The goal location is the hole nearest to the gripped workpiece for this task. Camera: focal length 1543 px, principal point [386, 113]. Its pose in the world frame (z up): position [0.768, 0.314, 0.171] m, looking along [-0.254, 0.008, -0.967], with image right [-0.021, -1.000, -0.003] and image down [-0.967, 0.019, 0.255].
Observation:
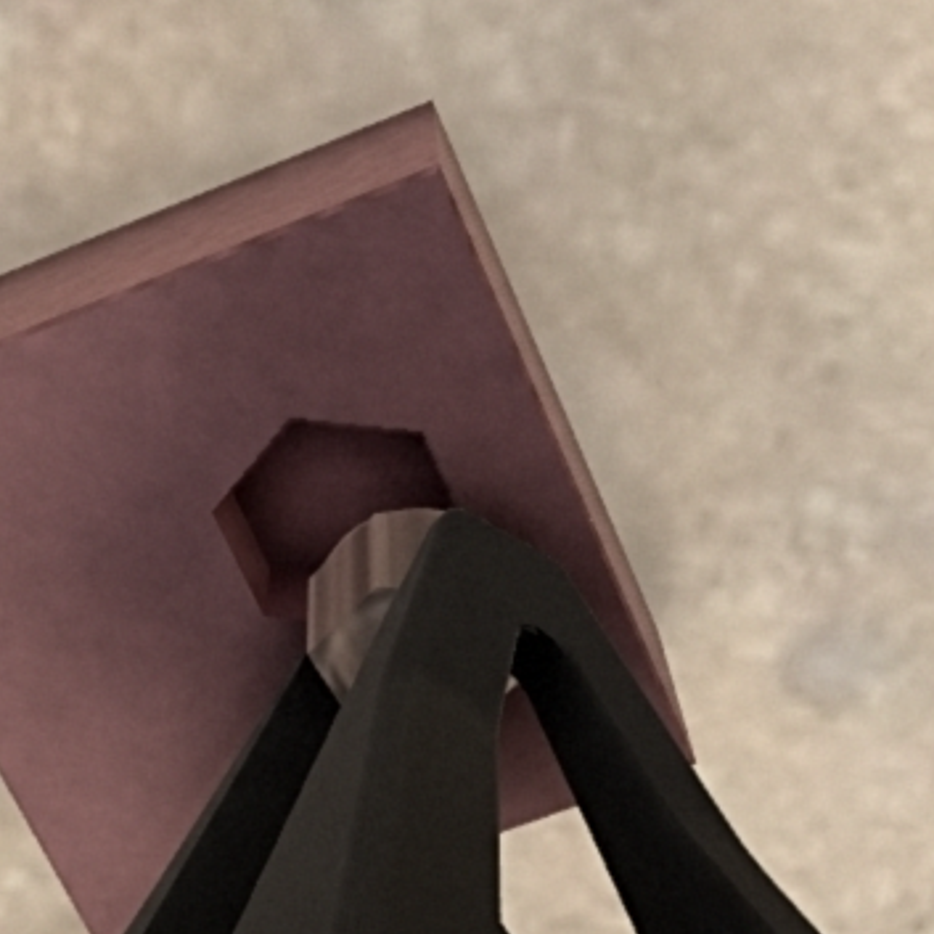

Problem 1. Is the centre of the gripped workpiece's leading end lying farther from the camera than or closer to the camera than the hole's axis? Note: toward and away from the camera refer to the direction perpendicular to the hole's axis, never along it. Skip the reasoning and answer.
farther
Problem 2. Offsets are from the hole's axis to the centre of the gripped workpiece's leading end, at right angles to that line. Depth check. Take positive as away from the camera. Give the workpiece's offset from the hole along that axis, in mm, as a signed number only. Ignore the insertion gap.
+3
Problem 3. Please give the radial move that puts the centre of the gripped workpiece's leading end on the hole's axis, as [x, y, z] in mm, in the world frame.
[3.7, 7.7, 0.0]
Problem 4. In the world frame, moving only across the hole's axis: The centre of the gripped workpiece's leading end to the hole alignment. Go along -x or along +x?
+x
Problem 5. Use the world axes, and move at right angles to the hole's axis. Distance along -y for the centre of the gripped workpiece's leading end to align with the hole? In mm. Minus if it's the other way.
-8
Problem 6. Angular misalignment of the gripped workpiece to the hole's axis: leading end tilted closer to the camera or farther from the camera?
closer
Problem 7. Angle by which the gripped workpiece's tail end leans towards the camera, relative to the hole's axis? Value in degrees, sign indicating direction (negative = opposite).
-15
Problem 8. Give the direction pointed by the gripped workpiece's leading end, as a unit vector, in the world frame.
[0.26, 0.03, -0.96]
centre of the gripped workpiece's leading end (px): [416, 574]
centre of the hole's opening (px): [341, 525]
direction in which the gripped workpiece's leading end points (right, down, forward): [-0.03, -0.50, 0.87]
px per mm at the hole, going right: 9.6
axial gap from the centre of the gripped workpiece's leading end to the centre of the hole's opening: 4 mm
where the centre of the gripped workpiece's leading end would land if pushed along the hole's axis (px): [415, 555]
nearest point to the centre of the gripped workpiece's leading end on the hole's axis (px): [340, 544]
